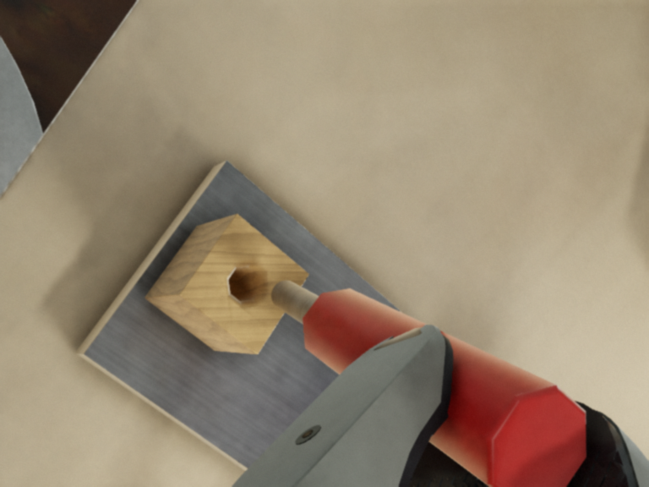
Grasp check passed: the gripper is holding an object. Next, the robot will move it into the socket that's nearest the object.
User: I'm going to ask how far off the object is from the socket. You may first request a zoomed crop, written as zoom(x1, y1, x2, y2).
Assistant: zoom(180, 220, 360, 400)
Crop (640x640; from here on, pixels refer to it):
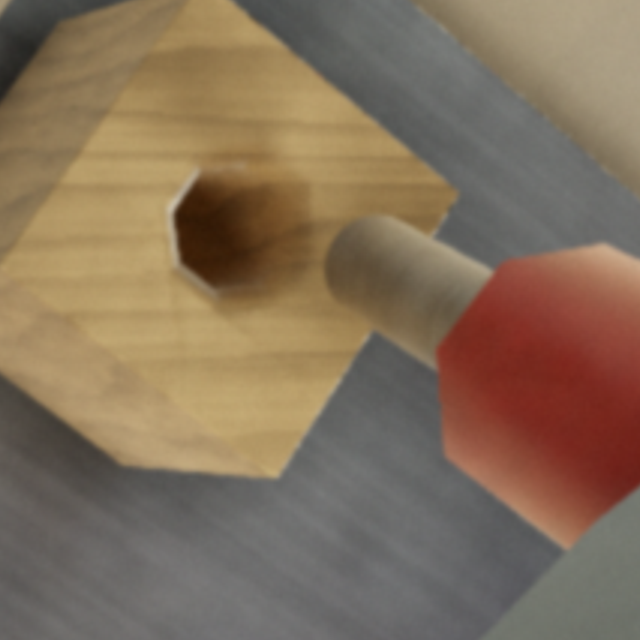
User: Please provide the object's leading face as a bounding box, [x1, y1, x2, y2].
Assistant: [322, 213, 420, 315]
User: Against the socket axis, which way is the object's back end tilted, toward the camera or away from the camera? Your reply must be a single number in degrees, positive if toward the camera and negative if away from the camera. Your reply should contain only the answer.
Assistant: 8.6
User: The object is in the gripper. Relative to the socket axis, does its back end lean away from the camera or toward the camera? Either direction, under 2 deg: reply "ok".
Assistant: Toward
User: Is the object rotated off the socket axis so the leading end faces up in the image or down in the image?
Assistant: Up
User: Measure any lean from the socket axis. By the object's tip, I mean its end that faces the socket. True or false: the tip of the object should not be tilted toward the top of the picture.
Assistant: True
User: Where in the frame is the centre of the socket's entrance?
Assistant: (240, 227)
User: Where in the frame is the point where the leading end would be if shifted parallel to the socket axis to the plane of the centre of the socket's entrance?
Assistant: (327, 267)
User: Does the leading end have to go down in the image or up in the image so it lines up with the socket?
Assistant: Up
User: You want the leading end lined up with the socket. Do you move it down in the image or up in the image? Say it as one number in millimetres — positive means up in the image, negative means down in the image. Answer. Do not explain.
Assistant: 4
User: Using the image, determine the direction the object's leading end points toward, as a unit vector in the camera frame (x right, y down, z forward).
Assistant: [-0.37, -0.13, 0.92]
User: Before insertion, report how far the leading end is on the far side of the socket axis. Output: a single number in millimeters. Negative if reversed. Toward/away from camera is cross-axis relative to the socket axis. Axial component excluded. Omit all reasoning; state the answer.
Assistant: 8
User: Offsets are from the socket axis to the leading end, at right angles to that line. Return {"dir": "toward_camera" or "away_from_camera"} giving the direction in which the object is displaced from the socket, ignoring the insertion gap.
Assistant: {"dir": "away_from_camera"}
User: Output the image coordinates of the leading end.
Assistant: (371, 264)
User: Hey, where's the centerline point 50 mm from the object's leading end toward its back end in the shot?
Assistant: (616, 412)
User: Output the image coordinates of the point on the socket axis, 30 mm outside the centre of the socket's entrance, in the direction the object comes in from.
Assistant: (405, 210)
